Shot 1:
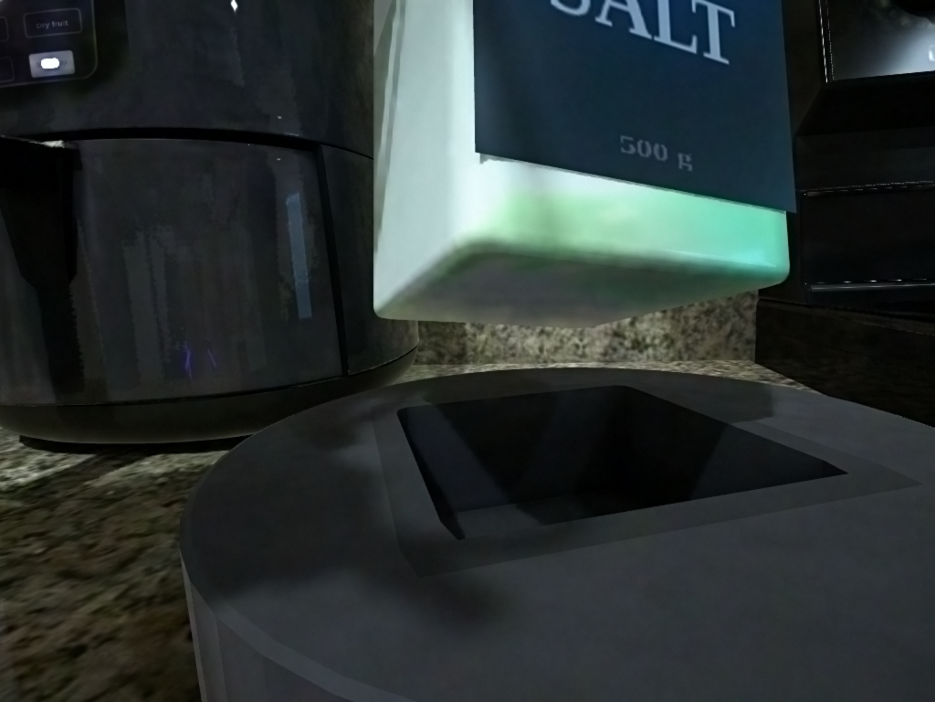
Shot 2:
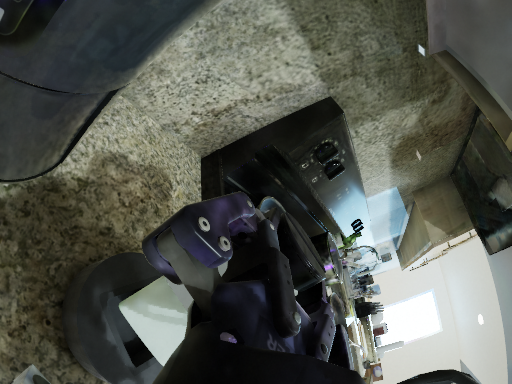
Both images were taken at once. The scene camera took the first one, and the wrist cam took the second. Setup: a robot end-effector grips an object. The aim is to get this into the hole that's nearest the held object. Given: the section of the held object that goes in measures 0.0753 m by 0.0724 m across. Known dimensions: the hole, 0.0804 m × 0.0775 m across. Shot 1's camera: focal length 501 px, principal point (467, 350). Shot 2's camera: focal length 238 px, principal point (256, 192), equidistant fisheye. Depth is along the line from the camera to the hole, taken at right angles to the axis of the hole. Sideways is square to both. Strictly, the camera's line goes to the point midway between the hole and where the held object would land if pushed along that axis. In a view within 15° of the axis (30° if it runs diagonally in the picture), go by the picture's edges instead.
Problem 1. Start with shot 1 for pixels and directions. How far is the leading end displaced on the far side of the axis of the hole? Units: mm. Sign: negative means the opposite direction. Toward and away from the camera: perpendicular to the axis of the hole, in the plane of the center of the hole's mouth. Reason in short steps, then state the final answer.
Shot 1: leading end at (548, 303), hole at (569, 432)
Shot 2: leading end at (159, 320), hole at (145, 323)
Let g be the gap along the axis, d the offset away from shot 1's camera, and s the offset to the right in shot 1
s ≈ -4.5 mm
In shot 1 it looks 30.6 mm out along the axis: 0.95 g + 0.32 d + 0.01 s = 30.6
In shot 2 it looks -2.5 mm across the axis (down is positive): -1.0 d + 0.03 s = -2.5
Solving: g = 31.5 mm, d = 2.4 mm
Answer: 2.4

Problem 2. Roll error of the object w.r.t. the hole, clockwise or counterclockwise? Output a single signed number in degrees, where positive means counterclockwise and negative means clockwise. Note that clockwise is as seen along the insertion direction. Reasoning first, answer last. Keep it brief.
Across its leading end, its midline runs from (404, 293) to (664, 312)
Matched to the hole, that would run from (399, 298) to (677, 308)
So it's rolled about 8° counterclockwise
Answer: 8

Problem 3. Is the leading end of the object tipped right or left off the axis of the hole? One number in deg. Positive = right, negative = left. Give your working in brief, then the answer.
Leading end at (548, 303)
50 mm back along its center line: (543, 107)
If it were straight, that would be at (544, 81)
The difference has a component of 2.0 px left
At about 4.27 px/mm, that's 2.0 / 4.27 = 0.5 mm
Its back end leans asin(0.5 / 50) = 1° that way, so its leading end points right
Answer: 1

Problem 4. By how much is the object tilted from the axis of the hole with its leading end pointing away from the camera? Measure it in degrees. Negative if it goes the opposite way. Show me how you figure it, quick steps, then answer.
If it were straight, the object would be seen about 86° from end-on
It's seen about 101° from end-on
Its back end leans 101 - 86 = 15° away from the camera, so its leading end points towards the camera
Answer: -15
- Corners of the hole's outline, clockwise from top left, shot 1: (394, 408), (623, 383), (855, 472), (448, 543)
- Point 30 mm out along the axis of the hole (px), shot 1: (567, 310)
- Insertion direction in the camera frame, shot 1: [0.05, 0.99, 0.16]
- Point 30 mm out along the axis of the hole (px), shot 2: (162, 323)
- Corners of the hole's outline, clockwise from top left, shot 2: (105, 299), (157, 281), (179, 339), (135, 368)
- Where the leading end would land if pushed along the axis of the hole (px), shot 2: (142, 320)
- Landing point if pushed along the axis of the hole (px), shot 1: (551, 429)

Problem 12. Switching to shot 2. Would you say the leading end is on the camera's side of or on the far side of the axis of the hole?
Camera's side

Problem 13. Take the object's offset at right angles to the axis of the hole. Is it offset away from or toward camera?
Toward
